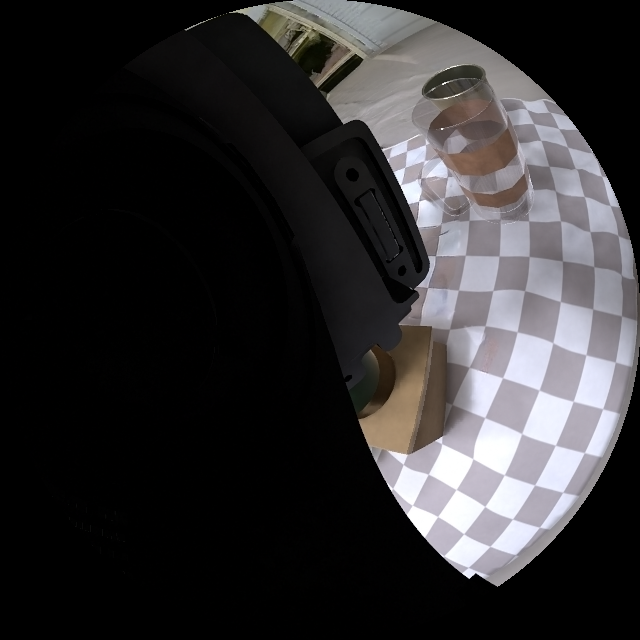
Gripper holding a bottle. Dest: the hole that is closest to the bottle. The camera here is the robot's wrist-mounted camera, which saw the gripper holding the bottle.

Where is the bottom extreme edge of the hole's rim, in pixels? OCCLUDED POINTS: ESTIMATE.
(355, 420)
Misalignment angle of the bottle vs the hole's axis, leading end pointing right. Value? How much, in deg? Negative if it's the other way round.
6.1
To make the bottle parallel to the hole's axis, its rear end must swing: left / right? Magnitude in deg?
Right, 6.1°
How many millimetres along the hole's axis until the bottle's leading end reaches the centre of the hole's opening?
7.8 mm
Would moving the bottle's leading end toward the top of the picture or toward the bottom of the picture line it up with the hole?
Up
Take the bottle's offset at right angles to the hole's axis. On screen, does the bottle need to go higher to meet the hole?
Yes
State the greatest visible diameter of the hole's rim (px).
87 px
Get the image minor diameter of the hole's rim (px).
76 px
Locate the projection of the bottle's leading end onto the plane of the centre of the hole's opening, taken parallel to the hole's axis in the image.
(341, 383)
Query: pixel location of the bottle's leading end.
(337, 380)
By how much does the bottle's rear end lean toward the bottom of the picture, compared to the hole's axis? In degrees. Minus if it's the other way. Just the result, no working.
-9.1
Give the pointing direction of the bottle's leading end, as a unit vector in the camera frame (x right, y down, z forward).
[0.55, 0.60, 0.57]
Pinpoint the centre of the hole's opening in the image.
(352, 377)
